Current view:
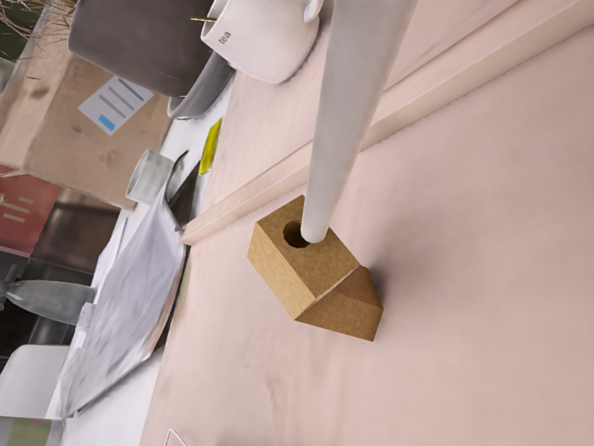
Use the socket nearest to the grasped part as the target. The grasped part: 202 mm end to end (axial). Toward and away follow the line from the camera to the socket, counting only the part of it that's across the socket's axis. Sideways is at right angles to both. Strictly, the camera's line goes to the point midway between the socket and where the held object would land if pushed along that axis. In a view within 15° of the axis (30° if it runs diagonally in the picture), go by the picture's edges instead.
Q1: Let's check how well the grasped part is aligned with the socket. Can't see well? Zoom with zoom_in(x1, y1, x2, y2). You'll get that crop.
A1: zoom_in(250, 170, 370, 290)
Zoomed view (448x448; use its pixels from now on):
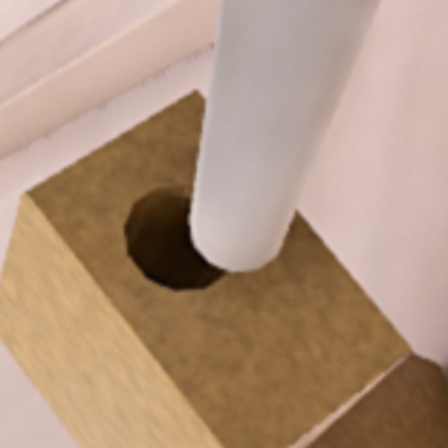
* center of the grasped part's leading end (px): x=237, y=228
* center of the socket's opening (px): x=181, y=237
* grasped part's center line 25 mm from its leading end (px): x=281, y=67
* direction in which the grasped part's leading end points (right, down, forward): [-0.07, 0.45, 0.89]
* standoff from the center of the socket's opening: 3 mm
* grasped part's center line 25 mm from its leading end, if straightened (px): x=332, y=73
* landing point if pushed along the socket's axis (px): x=227, y=243
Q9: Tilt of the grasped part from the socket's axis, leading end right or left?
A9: right
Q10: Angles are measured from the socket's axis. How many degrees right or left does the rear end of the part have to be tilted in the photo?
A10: 7° right.
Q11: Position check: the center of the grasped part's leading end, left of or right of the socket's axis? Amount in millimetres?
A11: right, 4 mm
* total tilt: 8°
